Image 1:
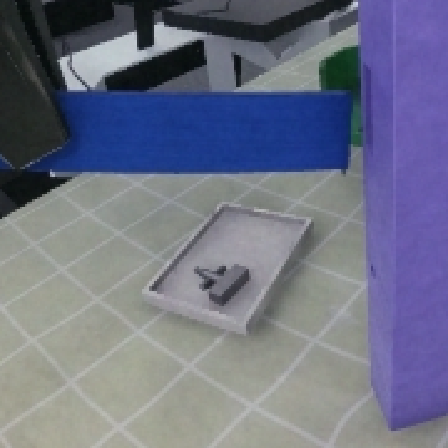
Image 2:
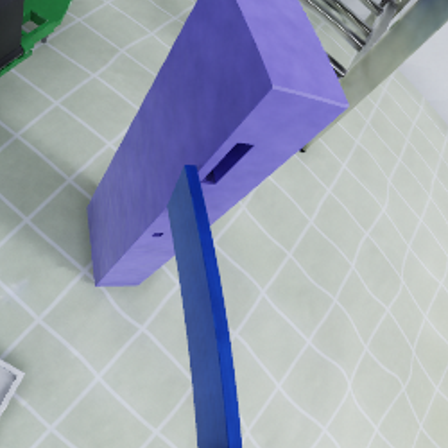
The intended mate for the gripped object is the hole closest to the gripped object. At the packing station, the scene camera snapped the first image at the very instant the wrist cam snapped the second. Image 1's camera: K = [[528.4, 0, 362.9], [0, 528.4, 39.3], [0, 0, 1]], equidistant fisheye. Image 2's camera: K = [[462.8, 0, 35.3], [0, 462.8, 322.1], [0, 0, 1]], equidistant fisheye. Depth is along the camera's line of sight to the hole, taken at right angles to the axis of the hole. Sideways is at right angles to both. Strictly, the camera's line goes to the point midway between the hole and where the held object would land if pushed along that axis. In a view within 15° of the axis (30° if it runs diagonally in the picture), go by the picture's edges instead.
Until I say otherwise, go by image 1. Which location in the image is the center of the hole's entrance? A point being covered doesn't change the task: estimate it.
(368, 111)
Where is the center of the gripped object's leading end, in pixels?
(349, 130)
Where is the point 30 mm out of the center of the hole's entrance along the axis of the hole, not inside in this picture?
(258, 128)
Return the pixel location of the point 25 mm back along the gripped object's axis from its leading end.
(265, 132)
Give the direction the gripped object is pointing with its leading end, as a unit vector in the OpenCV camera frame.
[0.97, 0.01, 0.26]
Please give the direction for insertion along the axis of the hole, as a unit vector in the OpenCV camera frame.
[0.96, -0.12, 0.26]
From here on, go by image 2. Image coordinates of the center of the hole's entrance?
(225, 165)
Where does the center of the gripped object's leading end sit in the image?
(180, 186)
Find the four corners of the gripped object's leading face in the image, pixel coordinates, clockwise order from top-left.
(184, 164), (196, 164), (177, 206), (166, 206)
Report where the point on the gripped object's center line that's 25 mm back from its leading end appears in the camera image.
(194, 256)
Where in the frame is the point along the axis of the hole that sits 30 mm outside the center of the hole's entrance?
(245, 255)
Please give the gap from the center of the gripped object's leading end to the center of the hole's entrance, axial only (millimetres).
2.6
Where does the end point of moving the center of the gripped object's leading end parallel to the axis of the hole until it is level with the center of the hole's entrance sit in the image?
(179, 179)
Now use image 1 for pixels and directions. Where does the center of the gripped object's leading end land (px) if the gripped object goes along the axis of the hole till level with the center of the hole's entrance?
(358, 128)
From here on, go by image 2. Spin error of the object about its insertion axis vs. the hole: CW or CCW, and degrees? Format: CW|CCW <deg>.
CCW 7.9
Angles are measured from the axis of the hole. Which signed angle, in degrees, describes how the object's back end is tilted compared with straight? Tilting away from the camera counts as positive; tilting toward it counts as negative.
-7.4°
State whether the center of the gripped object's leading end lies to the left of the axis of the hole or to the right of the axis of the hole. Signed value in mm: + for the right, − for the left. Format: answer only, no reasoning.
-15.7
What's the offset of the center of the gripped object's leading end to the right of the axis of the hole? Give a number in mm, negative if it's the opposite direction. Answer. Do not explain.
-15.7
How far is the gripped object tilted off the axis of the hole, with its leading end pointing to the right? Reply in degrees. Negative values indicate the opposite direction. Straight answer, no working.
-1.3
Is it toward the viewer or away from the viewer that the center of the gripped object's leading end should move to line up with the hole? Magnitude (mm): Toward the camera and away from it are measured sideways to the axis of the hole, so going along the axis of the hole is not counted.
4.0 mm toward
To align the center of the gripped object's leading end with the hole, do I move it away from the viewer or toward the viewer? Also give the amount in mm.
4.0 mm toward
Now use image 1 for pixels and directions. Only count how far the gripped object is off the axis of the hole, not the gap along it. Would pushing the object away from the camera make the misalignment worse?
Yes
